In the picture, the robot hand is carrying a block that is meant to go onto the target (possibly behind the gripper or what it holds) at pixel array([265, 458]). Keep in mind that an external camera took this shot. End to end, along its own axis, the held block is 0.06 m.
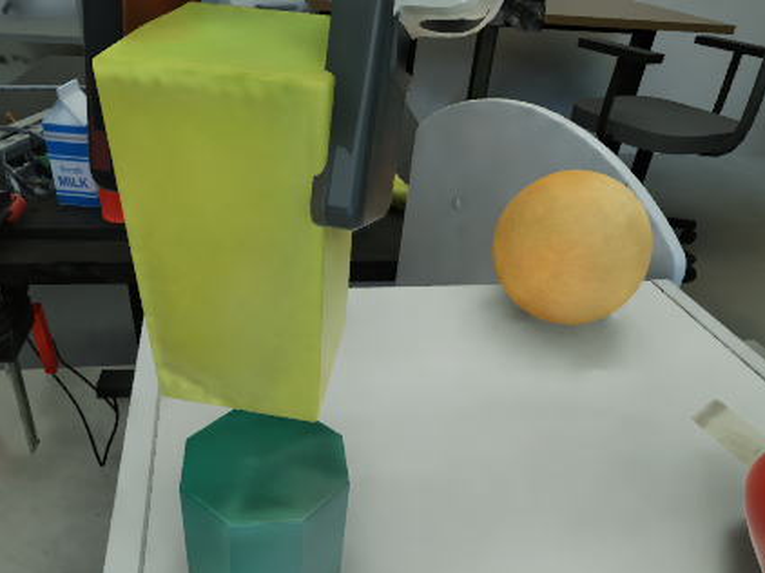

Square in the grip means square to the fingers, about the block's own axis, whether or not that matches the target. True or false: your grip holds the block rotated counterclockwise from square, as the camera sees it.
True
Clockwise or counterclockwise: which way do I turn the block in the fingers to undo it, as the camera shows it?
clockwise
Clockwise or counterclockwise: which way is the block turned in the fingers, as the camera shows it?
counterclockwise
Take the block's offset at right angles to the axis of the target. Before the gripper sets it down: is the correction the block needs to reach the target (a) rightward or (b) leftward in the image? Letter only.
a
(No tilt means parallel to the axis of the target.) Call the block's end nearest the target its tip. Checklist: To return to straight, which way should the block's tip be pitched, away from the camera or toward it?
The tip should be pitched 7° toward the camera.
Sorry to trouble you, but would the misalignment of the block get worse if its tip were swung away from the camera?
Yes
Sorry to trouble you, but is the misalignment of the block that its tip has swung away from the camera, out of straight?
Yes
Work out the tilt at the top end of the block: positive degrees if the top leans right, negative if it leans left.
-2°
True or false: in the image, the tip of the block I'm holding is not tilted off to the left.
True
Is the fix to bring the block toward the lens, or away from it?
Away from the lens, 1.4 mm.
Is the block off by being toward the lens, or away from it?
Toward the lens, 1.4 mm.
